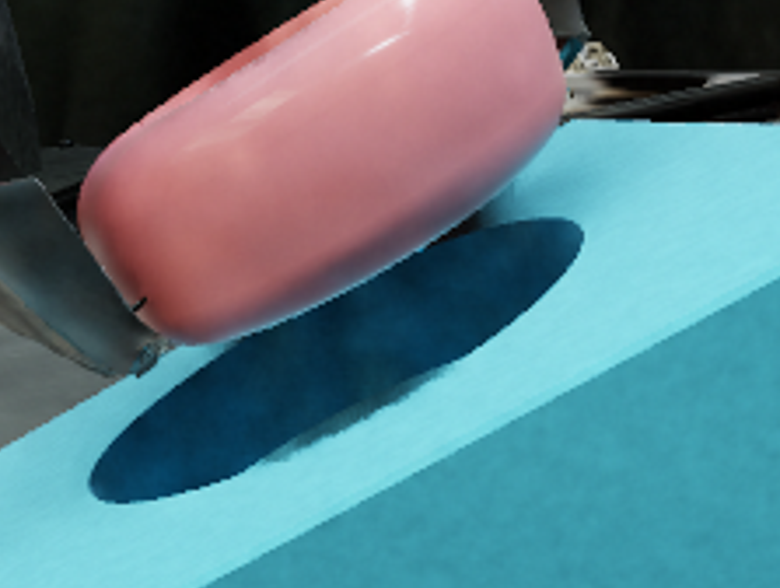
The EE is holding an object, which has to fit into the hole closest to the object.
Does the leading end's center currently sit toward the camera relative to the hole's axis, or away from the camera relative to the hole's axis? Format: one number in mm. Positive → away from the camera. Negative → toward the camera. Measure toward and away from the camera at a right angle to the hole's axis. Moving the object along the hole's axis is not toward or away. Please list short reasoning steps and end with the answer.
Leading end at (359, 242), hole at (318, 358)
Gap along the axis ≈ 6.9 mm
Pushed straight in, it lands at (383, 289)
Its miss has a component of 29.3 px away from the camera
Scale that way ≈ 1.84 px/mm
Offset = 29.3 / 1.84 = 15.9 mm
So: 15.9
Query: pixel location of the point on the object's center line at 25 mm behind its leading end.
(262, 63)
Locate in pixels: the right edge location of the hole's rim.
(575, 222)
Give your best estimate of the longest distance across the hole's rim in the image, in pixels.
558 px
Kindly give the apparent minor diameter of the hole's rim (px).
127 px
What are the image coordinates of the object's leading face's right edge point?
(556, 127)
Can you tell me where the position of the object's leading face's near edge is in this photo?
(385, 278)
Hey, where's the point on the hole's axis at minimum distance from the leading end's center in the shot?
(291, 307)
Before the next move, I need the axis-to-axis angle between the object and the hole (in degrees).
1 degree
